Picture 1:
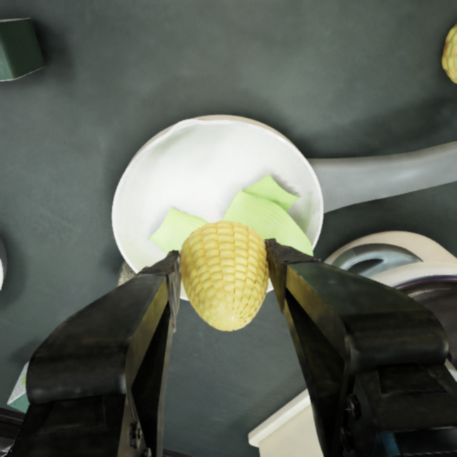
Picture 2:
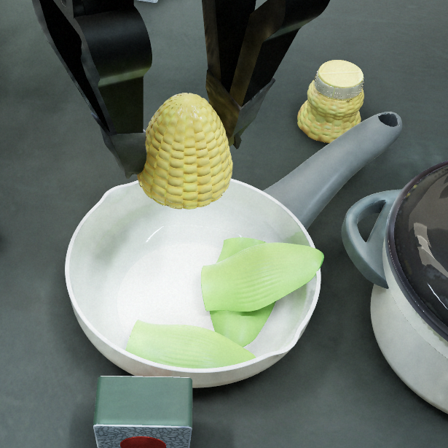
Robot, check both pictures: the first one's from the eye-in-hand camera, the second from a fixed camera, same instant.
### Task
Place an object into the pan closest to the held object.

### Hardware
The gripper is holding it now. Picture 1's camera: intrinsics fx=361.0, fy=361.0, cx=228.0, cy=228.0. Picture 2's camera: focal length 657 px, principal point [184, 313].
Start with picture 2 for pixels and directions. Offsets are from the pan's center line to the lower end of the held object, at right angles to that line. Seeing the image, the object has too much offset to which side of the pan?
The left

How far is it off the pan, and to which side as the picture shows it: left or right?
6 mm to the left

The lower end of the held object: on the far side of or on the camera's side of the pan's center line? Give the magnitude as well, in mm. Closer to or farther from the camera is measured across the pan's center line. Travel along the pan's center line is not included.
far side, 10 mm

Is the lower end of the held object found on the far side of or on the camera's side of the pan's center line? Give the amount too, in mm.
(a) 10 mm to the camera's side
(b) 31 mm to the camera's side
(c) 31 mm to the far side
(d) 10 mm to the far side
d

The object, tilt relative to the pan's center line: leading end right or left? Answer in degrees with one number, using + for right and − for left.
0
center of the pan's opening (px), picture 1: [219, 226]
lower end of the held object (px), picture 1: [223, 256]
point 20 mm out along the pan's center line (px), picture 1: [221, 247]
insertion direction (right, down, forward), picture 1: [-0.07, -0.53, 0.84]
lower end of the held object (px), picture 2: [184, 176]
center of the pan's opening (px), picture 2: [192, 262]
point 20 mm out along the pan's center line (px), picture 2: [194, 233]
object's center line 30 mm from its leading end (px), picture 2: [186, 116]
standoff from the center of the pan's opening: 43 mm
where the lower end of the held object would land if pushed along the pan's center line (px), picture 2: [181, 245]
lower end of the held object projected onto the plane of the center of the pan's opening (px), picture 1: [219, 208]

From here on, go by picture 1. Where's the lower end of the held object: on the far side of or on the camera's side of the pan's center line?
camera's side

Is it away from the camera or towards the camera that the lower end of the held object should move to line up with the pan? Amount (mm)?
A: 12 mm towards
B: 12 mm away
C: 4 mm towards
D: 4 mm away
B
